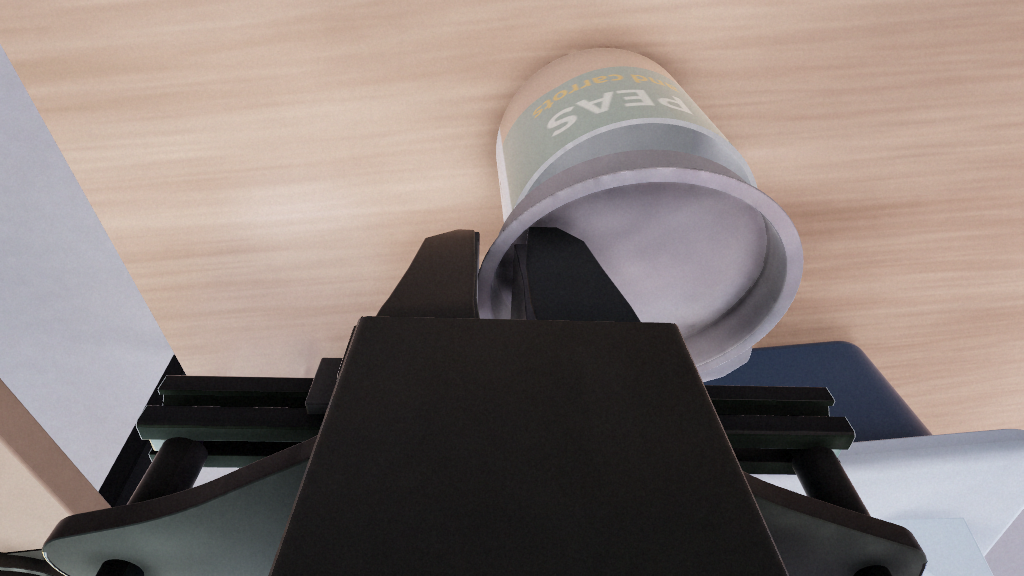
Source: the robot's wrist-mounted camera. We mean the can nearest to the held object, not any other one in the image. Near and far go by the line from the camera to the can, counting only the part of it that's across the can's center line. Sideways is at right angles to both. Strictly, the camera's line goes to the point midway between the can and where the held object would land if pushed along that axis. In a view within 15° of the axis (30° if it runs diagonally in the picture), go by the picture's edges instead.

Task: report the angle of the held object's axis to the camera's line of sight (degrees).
46 degrees
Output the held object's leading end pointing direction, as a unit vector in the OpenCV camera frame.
[-0.01, -0.73, 0.68]
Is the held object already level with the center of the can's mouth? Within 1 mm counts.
no
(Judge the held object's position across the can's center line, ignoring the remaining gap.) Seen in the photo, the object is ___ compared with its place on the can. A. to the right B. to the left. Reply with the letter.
B
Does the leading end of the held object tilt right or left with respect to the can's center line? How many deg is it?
right, 7 degrees
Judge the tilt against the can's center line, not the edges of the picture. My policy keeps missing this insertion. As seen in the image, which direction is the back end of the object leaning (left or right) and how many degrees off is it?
Left, 7 degrees
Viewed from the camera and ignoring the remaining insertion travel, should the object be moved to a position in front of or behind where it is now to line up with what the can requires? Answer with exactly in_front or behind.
behind
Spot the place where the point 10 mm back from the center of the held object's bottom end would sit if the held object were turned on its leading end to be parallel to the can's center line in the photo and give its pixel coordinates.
x=638, y=291
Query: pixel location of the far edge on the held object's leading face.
x=662, y=339
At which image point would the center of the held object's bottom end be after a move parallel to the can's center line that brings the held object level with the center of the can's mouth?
x=611, y=222
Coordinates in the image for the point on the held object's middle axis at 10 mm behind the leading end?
x=634, y=298
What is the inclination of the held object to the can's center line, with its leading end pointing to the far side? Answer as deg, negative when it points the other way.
-8
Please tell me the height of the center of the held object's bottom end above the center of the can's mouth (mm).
18 mm
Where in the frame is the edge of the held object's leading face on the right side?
x=768, y=221
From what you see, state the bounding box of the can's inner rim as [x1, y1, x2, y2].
[512, 123, 754, 331]
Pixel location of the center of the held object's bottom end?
x=627, y=264
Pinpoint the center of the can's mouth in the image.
x=633, y=240
